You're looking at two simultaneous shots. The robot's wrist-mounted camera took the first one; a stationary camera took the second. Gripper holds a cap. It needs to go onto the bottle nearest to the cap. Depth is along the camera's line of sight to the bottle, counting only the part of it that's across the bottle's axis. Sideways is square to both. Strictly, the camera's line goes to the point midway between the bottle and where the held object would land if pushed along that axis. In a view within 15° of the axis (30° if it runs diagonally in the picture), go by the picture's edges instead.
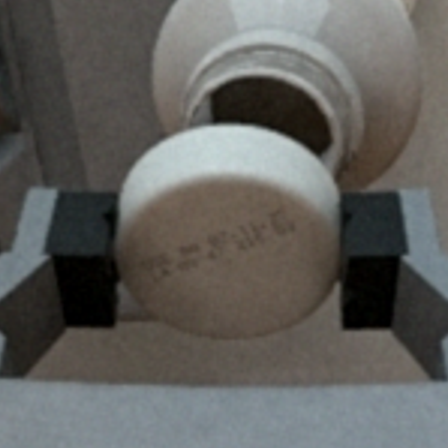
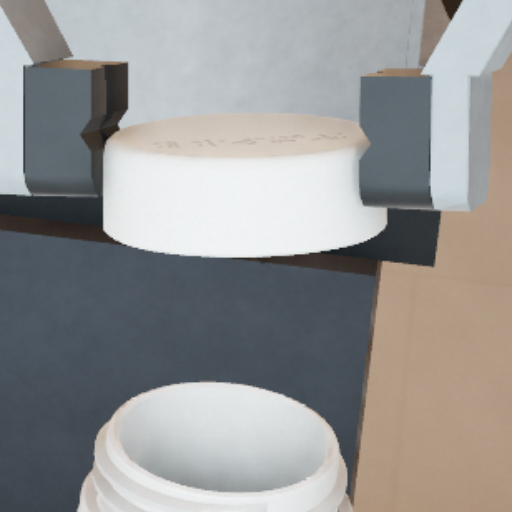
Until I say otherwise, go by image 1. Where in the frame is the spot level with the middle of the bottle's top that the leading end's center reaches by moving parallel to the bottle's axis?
[259, 145]
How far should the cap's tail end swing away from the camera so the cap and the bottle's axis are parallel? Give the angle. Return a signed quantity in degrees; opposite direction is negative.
-8
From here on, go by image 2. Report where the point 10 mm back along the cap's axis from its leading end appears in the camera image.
[243, 155]
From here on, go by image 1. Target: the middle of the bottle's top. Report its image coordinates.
[260, 146]
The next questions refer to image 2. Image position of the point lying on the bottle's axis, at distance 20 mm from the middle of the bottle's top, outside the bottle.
[235, 310]
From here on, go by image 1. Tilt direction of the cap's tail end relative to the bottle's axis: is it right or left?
Right
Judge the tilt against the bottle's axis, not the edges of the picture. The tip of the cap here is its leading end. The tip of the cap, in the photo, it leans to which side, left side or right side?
left
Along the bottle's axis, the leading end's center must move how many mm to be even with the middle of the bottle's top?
33.0 mm
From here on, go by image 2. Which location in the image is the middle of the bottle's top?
[223, 436]
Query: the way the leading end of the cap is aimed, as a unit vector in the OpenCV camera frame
[0.02, 0.98, 0.22]
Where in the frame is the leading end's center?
[245, 227]
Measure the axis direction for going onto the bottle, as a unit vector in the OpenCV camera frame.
[-0.08, 0.89, 0.44]
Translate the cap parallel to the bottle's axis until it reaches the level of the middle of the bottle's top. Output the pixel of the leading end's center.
[225, 436]
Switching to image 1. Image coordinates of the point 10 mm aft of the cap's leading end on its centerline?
[228, 252]
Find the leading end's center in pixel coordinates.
[230, 215]
